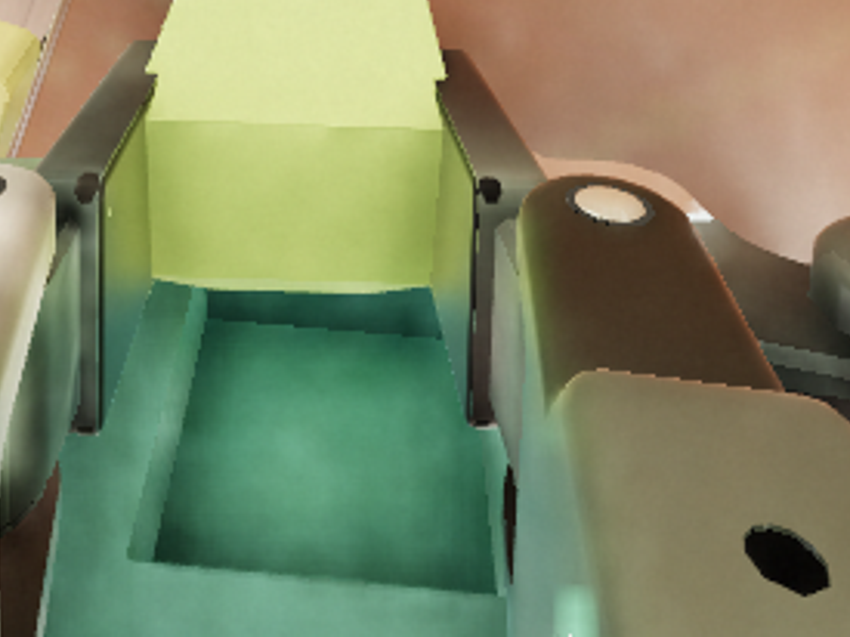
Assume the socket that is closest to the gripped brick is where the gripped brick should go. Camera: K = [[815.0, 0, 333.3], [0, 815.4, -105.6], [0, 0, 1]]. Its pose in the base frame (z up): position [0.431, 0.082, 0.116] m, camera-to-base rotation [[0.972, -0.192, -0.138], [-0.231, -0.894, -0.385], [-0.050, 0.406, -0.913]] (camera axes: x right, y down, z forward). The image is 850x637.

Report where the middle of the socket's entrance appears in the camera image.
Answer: x=336, y=385
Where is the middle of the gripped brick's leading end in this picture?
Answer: x=293, y=209
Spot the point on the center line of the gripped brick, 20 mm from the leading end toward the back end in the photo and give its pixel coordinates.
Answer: x=298, y=69
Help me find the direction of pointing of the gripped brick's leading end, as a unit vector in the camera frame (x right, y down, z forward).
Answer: [-0.05, 0.94, 0.33]
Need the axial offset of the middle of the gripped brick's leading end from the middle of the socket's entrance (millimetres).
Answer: 6.5 mm
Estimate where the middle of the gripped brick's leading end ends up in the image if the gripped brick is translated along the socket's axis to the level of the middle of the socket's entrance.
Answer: x=291, y=248
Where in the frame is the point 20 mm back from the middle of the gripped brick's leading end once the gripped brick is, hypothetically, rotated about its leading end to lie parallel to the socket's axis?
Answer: x=299, y=77
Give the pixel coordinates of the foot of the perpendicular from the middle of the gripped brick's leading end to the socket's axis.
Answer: x=340, y=344
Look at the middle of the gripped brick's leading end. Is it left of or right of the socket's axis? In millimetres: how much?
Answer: left, 6.2 mm
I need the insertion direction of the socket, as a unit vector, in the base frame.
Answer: [-0.28, -0.96, 0.00]
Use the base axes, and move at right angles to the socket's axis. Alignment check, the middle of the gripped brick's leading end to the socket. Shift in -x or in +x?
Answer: +x
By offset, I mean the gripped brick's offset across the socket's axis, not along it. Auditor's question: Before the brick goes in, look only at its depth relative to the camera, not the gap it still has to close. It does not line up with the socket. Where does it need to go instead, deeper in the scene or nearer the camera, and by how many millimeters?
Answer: Nearer the camera, 17.8 mm
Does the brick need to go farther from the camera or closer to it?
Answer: Closer to the camera, by 17.8 mm.
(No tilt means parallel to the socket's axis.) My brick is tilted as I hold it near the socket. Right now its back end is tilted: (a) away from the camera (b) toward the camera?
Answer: a
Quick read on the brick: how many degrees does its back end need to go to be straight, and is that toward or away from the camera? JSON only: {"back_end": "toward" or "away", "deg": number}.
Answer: {"back_end": "toward", "deg": 5}
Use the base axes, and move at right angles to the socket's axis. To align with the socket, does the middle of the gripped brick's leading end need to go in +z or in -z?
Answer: +z
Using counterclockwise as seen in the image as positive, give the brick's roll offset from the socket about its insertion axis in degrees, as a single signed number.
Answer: 3
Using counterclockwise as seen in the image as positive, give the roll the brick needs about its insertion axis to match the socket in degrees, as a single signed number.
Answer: -3
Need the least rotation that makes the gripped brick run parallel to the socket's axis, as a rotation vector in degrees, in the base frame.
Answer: [5, -1, -1]
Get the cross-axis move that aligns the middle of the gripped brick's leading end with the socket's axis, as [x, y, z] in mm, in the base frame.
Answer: [6.3, -1.9, 17.7]
